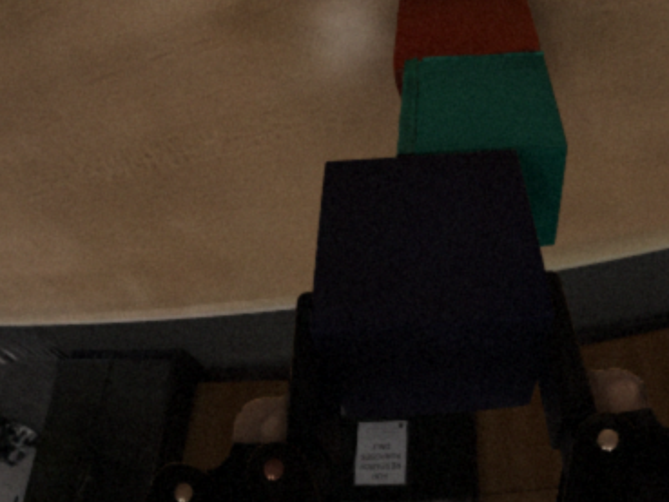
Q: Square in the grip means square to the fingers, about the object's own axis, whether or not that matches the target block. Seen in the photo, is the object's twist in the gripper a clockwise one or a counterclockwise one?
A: It's a clockwise twist.

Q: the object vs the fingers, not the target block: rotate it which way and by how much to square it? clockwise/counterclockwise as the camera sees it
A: counterclockwise, 2°

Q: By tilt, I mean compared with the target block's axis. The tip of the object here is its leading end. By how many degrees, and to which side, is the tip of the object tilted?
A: 3° to the left

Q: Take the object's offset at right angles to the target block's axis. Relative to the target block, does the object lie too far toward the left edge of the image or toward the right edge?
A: It lies too far toward the left edge.

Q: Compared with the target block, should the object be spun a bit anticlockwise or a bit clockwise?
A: anticlockwise

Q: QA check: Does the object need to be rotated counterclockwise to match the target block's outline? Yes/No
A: Yes
